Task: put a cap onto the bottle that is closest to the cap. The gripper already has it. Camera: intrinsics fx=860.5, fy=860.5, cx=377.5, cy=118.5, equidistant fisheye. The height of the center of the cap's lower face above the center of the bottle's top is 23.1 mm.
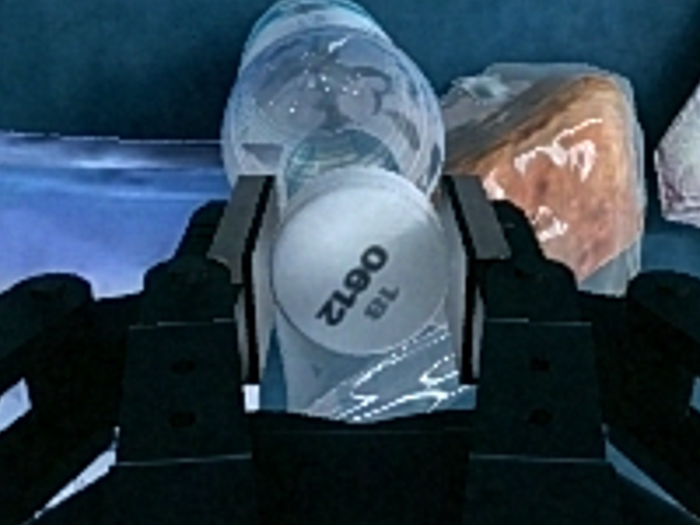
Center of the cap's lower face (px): (358, 245)
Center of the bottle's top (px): (347, 203)
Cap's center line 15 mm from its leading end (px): (359, 272)
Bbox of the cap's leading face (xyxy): [275, 164, 441, 322]
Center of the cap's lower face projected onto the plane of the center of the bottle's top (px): (348, 202)
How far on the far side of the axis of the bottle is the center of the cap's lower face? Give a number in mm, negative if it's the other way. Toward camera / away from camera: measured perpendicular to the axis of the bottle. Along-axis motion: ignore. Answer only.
-0.2
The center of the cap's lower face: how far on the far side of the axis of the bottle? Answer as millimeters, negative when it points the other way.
-0.2
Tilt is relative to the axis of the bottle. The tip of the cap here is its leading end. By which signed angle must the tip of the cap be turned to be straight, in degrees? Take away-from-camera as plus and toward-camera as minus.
-6°
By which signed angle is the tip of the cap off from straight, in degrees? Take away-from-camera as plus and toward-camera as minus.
+6°
